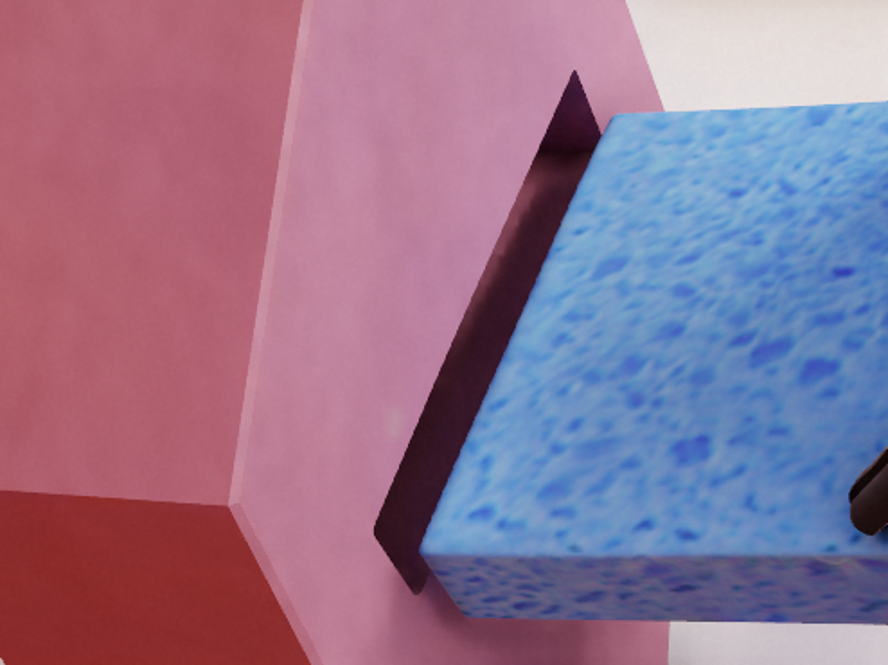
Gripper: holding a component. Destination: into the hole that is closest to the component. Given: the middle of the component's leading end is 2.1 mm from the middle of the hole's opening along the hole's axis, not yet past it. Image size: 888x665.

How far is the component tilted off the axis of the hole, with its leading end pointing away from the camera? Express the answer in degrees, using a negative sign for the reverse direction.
1
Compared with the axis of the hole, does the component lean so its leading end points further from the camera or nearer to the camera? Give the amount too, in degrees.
further, 1 deg
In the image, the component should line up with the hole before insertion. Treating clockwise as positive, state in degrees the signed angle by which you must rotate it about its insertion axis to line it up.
-2°
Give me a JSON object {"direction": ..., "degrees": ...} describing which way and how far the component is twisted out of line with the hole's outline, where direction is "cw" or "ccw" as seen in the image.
{"direction": "cw", "degrees": 2}
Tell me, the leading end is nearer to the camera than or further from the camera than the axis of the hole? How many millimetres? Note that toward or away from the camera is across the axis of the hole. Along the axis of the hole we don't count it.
further, 5.6 mm
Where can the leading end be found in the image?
(531, 359)
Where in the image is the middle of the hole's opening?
(497, 326)
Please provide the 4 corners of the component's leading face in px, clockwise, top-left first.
(601, 113), (635, 197), (456, 627), (413, 543)
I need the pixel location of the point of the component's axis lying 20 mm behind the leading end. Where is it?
(682, 357)
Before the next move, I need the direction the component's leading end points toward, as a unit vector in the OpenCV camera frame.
[-0.87, 0.03, 0.49]
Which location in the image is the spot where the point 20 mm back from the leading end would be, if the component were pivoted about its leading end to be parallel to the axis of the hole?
(683, 366)
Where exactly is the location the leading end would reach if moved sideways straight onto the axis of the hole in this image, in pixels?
(513, 327)
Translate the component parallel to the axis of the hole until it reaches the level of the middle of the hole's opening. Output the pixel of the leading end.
(516, 358)
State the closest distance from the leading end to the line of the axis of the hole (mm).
6.8 mm
